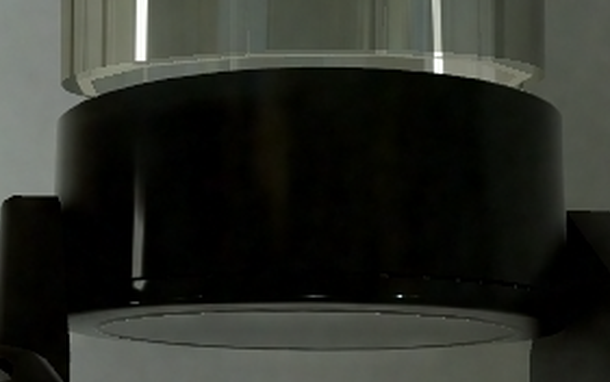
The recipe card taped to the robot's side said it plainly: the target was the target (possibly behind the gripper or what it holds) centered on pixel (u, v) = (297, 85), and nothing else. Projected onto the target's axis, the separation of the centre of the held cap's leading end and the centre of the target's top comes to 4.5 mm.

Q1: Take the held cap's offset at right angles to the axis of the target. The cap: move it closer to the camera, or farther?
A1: Closer
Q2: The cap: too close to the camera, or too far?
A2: Too far
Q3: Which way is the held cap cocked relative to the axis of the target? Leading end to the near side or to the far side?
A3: Far side
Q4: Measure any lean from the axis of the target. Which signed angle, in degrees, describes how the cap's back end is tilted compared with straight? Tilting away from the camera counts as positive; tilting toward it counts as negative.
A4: -7°
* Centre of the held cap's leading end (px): (302, 130)
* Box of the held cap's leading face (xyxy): [55, 65, 561, 177]
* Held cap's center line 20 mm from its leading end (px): (302, 311)
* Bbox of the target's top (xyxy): [74, 52, 533, 109]
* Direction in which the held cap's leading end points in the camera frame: [0.03, -0.99, 0.17]
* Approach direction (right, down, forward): [0.00, -1.00, 0.04]
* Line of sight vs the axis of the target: 83°
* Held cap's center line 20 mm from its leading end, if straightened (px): (303, 312)
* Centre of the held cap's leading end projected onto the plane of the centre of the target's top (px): (301, 89)
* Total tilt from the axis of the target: 7°
